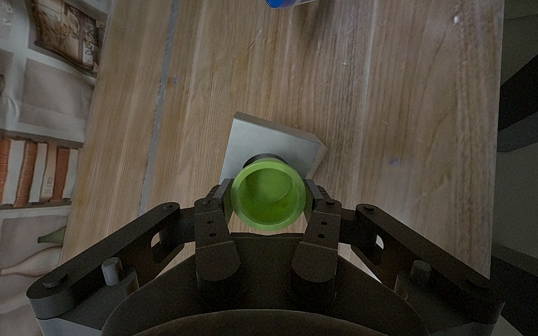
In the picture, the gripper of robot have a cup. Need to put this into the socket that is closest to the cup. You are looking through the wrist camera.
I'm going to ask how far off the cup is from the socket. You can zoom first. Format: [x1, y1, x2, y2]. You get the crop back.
[210, 130, 320, 240]
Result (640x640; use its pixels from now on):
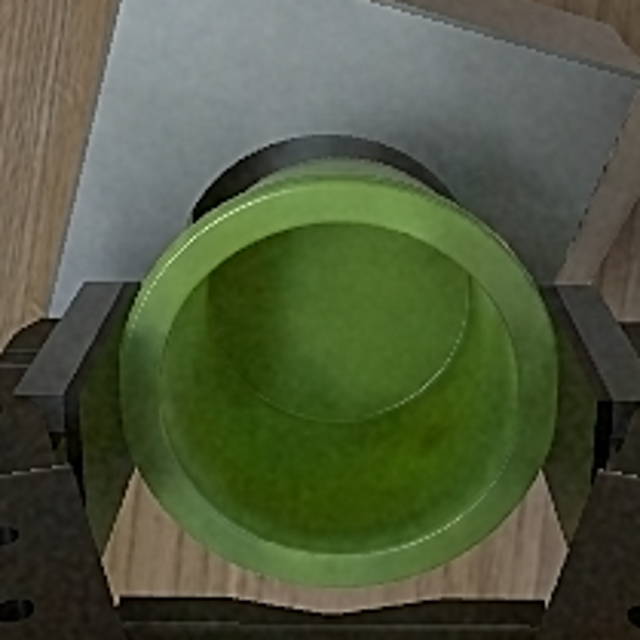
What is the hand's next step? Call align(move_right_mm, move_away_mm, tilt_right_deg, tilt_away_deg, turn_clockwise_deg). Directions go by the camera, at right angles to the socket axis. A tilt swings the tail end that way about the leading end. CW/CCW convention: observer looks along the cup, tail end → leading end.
align(-1.8, 0.0, 1, 10, 0)
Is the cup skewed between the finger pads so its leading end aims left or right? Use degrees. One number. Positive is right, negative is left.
0
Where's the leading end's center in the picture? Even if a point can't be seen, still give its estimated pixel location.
(340, 293)
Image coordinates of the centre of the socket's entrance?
(327, 272)
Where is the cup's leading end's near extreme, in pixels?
(337, 156)
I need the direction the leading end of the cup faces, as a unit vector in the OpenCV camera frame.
[0.00, -0.28, 0.96]
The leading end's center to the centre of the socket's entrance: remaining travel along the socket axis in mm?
6.2 mm
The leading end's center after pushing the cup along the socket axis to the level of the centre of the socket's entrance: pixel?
(339, 272)
